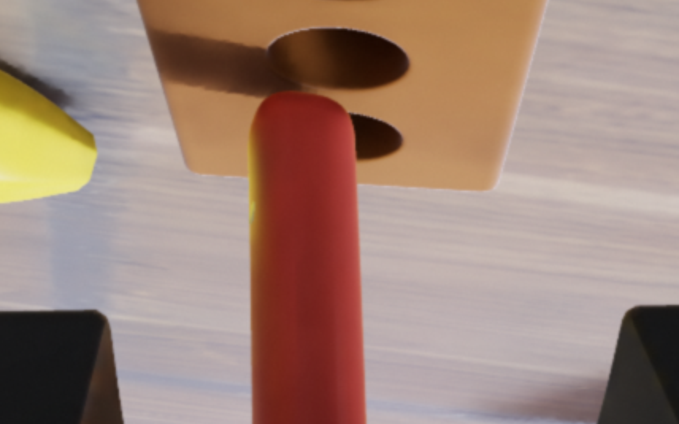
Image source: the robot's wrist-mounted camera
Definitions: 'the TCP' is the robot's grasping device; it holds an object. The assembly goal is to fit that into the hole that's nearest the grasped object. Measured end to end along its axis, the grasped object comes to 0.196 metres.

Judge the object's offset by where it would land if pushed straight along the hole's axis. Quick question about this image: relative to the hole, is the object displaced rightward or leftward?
It's displaced leftward.
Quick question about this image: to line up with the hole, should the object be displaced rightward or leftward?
It should be displaced rightward.
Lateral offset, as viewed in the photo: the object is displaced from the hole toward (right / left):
Left
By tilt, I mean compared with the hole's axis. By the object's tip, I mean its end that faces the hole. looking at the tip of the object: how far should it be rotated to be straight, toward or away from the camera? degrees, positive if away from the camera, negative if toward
-10°
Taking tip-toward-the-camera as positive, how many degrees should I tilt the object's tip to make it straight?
10 degrees
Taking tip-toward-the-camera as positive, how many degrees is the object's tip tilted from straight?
-10 degrees
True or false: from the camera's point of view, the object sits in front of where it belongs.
False
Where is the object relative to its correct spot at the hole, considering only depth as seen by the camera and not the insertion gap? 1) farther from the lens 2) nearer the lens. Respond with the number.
1
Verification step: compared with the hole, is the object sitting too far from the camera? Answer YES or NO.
YES
